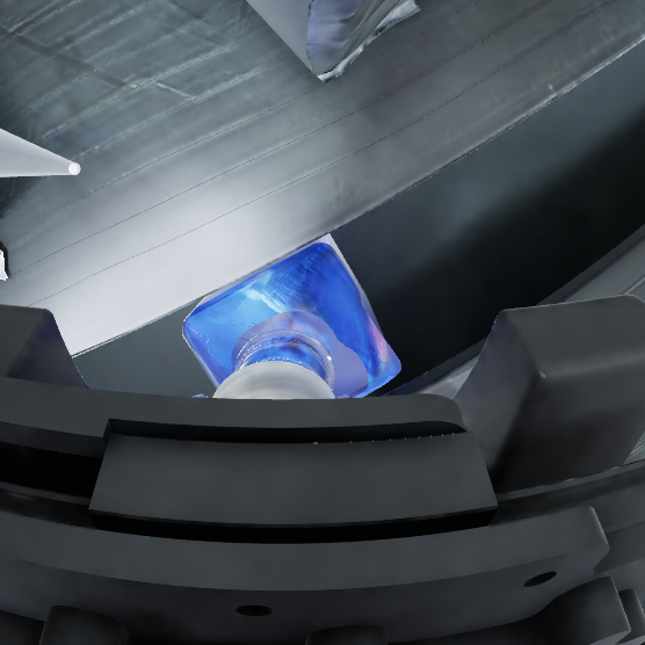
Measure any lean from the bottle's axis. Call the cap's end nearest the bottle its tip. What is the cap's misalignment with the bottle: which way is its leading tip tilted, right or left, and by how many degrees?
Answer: Left, 4 degrees
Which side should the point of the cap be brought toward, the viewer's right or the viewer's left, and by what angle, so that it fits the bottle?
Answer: The viewer's right, 4°
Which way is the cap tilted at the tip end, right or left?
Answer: Left
